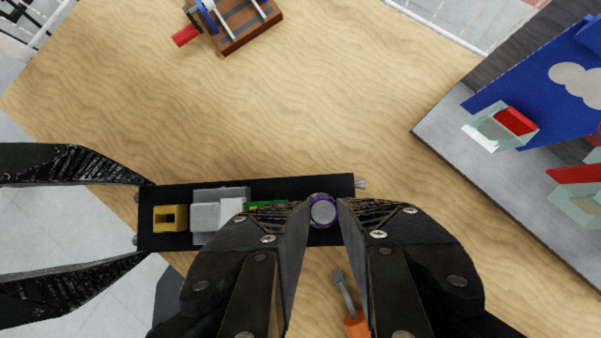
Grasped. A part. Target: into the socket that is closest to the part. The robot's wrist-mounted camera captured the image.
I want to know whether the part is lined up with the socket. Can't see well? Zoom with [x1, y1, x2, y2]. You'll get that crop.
[270, 170, 370, 270]
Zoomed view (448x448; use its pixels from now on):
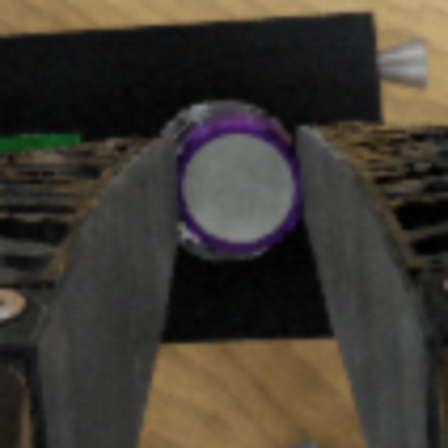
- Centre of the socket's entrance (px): [224, 180]
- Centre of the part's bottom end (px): [238, 171]
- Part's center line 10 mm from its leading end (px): [238, 188]
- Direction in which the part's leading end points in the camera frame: [0.10, -0.06, 0.99]
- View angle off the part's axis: 13°

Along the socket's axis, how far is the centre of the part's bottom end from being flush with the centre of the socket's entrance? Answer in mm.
Unclear when looking along the axis: about 0 to 14 mm. A side view would settle it.
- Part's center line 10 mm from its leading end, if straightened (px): [237, 174]
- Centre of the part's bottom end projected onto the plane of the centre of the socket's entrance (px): [238, 170]

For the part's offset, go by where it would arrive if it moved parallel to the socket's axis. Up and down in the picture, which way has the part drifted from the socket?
Up

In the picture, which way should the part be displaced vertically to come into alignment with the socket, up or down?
Down

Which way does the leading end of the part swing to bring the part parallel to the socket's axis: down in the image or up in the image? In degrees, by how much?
11° down

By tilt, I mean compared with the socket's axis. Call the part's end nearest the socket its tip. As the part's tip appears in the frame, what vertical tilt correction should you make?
Tip tilted down
